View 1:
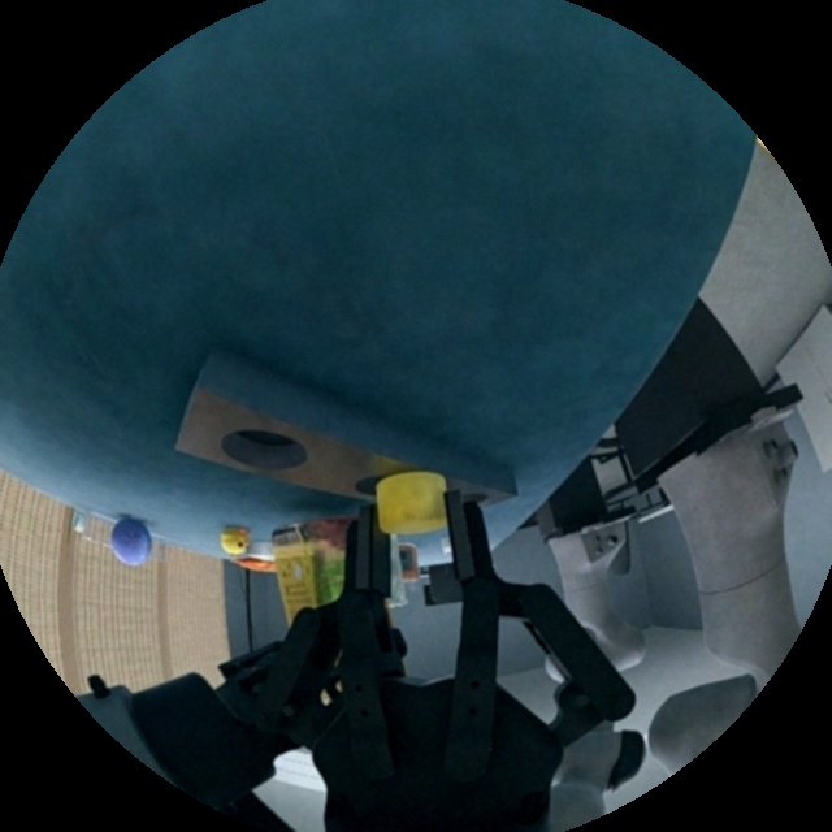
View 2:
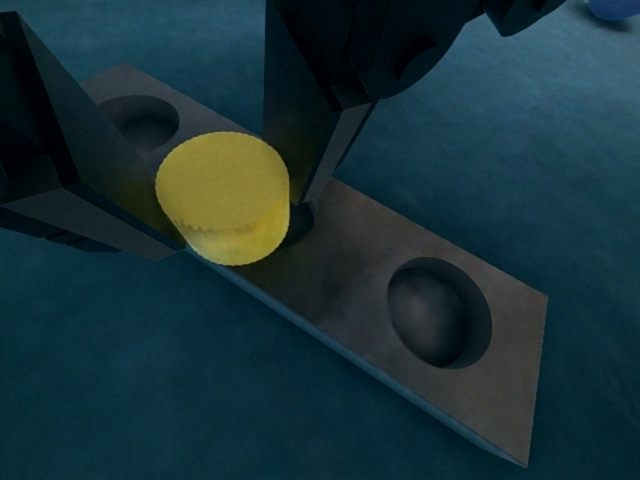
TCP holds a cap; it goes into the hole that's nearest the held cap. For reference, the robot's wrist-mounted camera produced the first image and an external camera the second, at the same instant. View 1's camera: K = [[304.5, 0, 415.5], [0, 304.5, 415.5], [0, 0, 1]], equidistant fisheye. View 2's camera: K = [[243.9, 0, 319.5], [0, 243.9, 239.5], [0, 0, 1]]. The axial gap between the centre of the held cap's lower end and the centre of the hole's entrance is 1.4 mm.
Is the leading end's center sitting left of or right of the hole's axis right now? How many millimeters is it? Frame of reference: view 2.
left, 9.7 mm

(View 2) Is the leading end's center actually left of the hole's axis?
yes

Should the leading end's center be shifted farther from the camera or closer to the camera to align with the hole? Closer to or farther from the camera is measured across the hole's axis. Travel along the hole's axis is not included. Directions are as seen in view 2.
farther

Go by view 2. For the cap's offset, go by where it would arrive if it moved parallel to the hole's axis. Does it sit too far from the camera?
No.

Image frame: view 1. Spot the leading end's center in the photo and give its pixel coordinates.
(410, 484)

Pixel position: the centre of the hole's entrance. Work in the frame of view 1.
(389, 486)

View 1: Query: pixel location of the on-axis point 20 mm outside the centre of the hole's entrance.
(392, 529)

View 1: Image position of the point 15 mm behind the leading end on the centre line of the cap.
(414, 517)

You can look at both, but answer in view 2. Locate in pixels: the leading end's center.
(238, 218)

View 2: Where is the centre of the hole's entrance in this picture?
(269, 205)

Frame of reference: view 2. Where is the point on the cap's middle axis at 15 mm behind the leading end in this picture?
(228, 187)

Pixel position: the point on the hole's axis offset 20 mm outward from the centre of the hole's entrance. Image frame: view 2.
(263, 159)

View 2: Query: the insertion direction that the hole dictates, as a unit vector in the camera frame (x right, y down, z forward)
[-0.12, 0.45, 0.89]

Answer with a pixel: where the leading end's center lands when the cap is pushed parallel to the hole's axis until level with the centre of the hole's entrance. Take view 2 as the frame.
(239, 221)

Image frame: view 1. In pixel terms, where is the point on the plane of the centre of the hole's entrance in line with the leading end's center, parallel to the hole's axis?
(410, 481)
